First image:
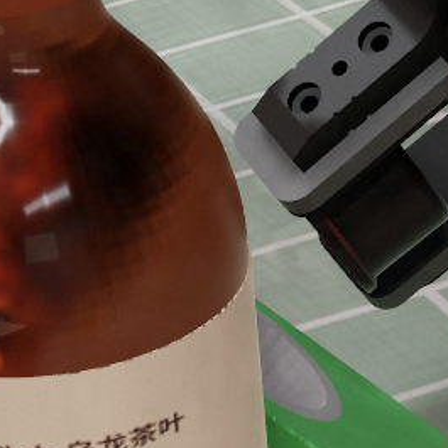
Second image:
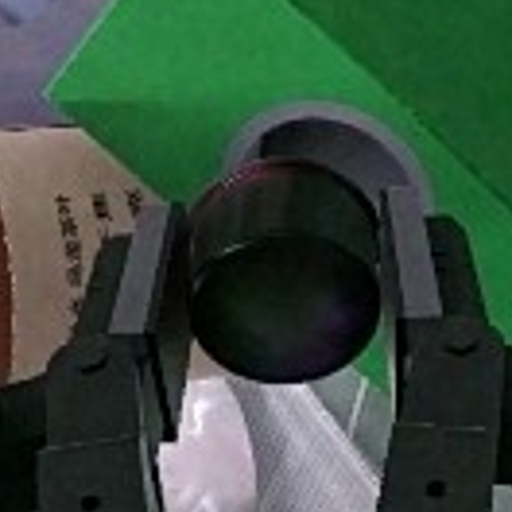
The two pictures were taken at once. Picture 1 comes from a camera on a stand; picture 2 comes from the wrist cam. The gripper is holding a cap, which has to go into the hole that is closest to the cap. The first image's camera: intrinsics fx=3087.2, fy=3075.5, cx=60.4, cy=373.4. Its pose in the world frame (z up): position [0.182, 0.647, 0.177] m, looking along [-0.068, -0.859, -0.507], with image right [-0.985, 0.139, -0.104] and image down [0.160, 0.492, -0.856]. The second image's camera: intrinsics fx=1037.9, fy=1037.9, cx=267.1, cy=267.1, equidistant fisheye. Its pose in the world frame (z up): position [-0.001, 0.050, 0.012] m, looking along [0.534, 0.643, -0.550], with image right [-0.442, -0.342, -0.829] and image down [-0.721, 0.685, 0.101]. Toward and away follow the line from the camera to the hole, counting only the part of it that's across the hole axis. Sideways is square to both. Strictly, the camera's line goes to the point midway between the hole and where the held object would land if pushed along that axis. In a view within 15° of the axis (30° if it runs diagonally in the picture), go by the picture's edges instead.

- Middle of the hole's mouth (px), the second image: (325, 201)
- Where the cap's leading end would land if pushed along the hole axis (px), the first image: (230, 320)
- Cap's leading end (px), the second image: (283, 240)
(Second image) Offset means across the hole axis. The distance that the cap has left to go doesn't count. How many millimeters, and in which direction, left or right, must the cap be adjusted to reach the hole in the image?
3 mm, right
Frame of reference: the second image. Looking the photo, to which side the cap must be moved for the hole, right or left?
Right
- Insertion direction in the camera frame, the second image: [0.32, -0.56, 0.77]
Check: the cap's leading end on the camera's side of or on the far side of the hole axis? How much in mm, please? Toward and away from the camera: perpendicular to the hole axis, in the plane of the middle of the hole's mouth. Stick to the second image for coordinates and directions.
6 mm to the camera's side
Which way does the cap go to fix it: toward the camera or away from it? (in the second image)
Away from the camera, 6 mm.
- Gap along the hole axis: 24 mm
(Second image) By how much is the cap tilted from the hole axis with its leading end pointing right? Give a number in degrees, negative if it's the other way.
-17
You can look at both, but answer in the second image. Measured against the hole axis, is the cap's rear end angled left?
No
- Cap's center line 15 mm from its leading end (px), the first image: (375, 169)
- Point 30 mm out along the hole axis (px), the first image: (349, 218)
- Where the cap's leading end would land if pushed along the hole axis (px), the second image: (322, 172)
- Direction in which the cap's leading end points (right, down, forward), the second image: [0.01, -0.59, 0.80]
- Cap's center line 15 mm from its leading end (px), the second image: (283, 294)
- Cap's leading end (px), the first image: (310, 221)
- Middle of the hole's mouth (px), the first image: (249, 343)
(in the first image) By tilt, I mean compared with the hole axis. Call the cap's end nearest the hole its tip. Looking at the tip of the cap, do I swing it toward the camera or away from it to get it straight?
Away
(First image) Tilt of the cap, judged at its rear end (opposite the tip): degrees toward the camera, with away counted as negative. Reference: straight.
-14°
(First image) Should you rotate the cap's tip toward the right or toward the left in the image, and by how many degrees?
Toward the right, 12°
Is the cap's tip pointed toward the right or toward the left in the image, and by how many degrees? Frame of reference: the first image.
Toward the left, 12°
